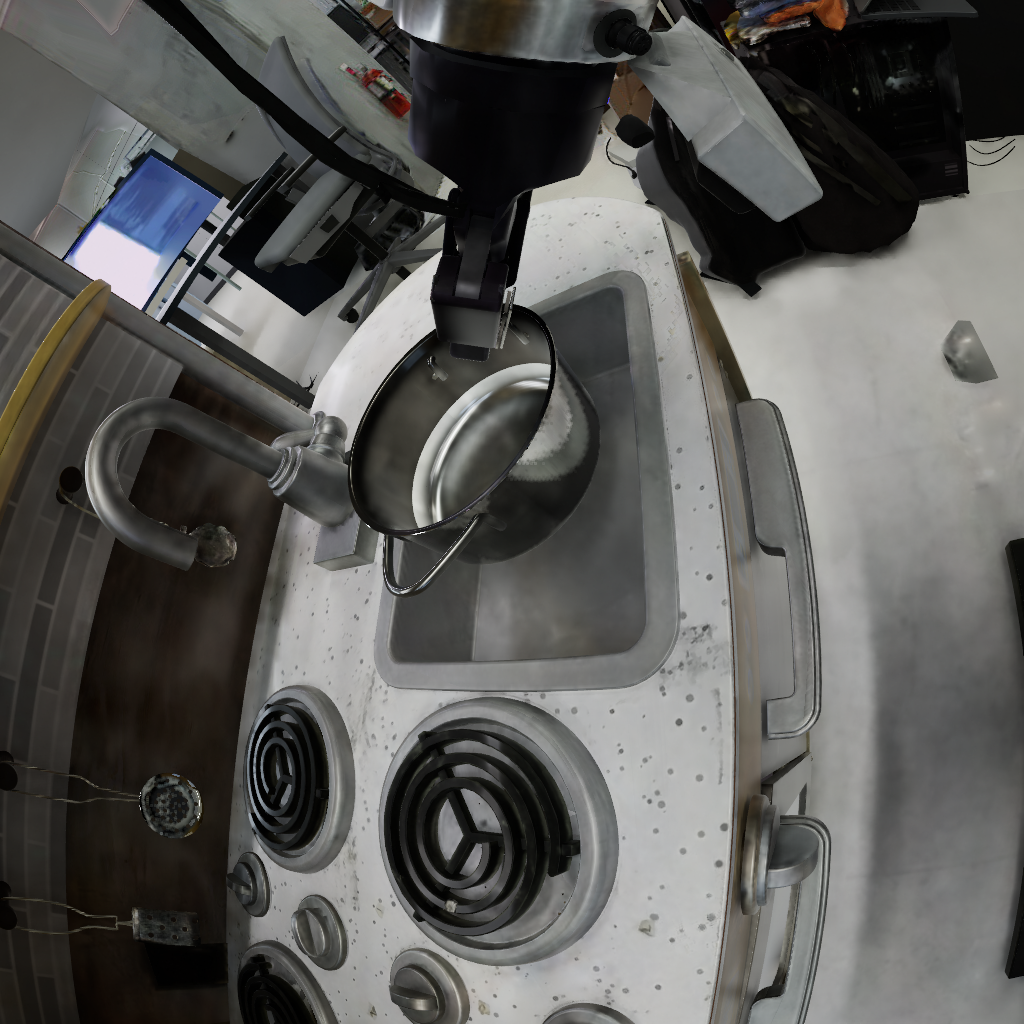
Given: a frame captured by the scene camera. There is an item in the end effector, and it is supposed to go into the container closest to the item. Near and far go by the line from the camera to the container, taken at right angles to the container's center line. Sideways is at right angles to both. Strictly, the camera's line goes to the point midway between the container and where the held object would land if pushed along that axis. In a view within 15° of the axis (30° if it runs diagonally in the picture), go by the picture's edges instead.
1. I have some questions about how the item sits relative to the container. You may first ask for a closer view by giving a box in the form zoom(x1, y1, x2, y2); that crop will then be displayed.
zoom(170, 230, 800, 860)
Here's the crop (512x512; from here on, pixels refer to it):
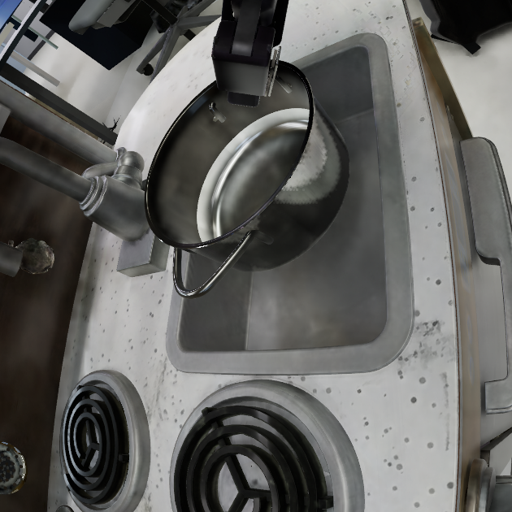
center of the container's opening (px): (274, 187)
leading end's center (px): (276, 192)
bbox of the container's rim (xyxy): [175, 40, 386, 352]
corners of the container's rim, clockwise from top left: (215, 108), (366, 40), (386, 343), (175, 352)
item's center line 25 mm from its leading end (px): (254, 175)
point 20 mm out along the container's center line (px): (256, 174)
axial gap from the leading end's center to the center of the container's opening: 3.9 mm
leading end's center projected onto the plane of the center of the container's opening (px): (279, 195)
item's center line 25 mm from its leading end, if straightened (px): (253, 175)
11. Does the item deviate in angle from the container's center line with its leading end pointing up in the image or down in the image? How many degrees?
1° down
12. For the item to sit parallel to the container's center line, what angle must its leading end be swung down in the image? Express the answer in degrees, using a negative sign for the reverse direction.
-1
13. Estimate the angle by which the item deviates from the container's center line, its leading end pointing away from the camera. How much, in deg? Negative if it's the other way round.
1
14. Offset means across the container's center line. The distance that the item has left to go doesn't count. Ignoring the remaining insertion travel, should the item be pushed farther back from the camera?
Yes.
